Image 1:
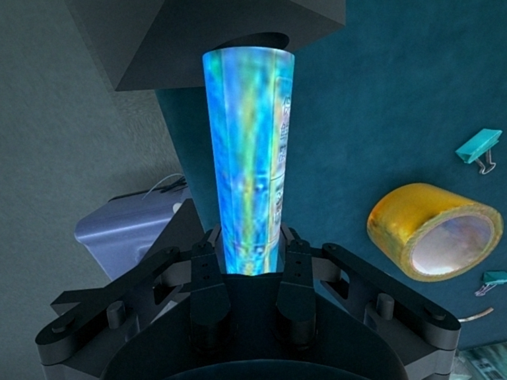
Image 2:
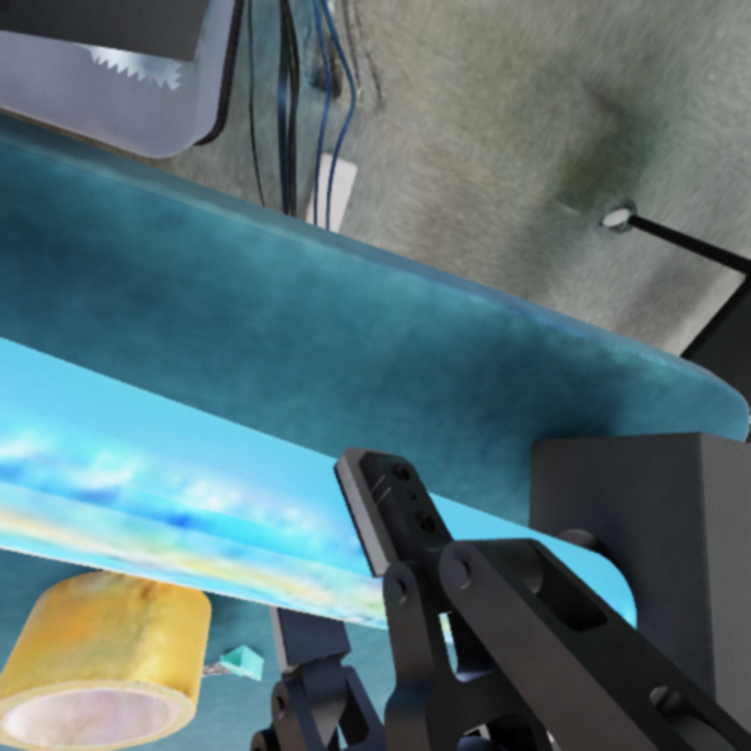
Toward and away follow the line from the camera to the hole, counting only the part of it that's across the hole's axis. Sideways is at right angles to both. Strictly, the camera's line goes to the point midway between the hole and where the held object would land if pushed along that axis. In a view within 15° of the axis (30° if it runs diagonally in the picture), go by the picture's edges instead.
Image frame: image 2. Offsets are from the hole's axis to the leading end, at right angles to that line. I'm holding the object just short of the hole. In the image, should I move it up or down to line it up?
up

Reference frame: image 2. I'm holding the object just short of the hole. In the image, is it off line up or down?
down

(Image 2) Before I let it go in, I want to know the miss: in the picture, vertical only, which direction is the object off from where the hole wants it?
Down

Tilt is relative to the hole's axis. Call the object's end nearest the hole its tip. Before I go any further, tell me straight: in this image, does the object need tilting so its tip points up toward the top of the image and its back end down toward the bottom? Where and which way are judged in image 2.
Yes

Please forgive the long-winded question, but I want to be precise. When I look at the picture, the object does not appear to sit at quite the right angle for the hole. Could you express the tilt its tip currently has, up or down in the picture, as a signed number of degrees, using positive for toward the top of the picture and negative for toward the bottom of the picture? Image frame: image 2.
-9°

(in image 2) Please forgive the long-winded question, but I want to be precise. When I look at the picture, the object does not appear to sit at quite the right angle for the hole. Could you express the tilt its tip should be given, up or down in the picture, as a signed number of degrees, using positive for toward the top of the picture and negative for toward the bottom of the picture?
+9°

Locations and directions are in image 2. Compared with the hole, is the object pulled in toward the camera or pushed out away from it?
Pulled in

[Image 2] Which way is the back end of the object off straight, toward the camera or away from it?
Toward the camera, by 8°.

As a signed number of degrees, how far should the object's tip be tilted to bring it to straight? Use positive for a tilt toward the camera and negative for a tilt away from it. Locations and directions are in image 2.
+8°

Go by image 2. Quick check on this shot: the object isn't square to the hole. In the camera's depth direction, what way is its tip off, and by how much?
Away from the camera, 8°
